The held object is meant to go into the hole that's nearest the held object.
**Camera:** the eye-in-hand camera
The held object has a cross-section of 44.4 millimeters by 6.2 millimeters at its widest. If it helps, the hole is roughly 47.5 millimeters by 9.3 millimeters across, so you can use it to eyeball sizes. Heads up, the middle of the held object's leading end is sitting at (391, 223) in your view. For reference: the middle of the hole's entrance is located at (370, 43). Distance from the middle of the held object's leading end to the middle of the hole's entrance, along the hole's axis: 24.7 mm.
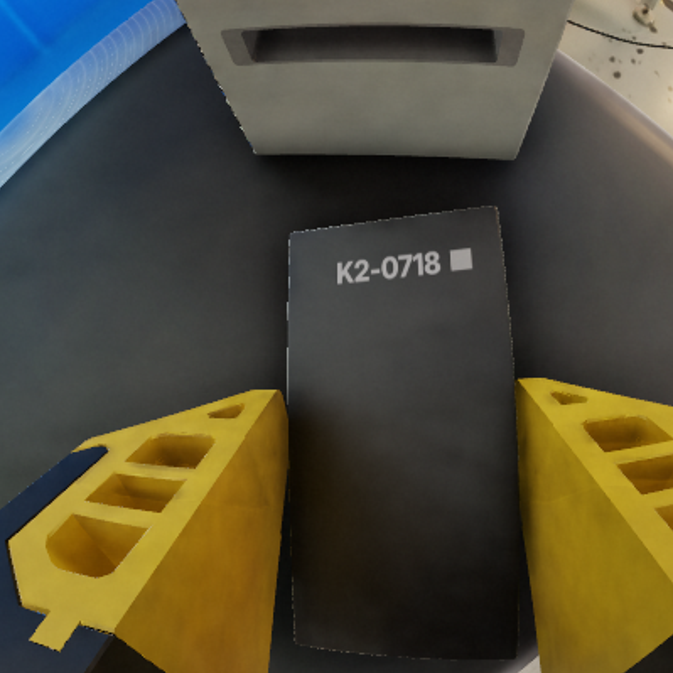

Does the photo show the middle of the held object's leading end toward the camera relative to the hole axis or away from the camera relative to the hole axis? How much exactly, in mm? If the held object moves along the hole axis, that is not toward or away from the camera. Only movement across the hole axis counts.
Away, 27.4 mm
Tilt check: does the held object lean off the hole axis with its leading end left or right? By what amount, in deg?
Left, 4.9°
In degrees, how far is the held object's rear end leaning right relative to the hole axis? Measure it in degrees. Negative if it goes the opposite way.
4.9
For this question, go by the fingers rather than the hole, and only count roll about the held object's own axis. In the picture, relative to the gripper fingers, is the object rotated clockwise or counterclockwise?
It's rotated counterclockwise.
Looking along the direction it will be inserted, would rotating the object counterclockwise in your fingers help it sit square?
No
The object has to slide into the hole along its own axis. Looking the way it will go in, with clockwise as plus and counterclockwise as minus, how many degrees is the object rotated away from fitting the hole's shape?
-12.8°
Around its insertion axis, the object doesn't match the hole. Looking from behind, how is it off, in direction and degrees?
Counter-clockwise by 12.8°
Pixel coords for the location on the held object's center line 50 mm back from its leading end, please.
(400, 470)
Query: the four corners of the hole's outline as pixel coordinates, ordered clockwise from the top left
(239, 31), (503, 30), (496, 63), (252, 62)
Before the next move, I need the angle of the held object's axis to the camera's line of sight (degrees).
68.3°
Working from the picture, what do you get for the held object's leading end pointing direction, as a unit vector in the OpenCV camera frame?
[-0.02, -0.95, 0.31]
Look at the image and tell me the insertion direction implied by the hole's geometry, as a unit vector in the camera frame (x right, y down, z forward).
[0.06, -0.95, 0.31]
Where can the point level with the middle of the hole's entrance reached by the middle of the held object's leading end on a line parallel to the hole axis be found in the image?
(395, 124)
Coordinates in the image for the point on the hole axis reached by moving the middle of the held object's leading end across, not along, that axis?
(362, 158)
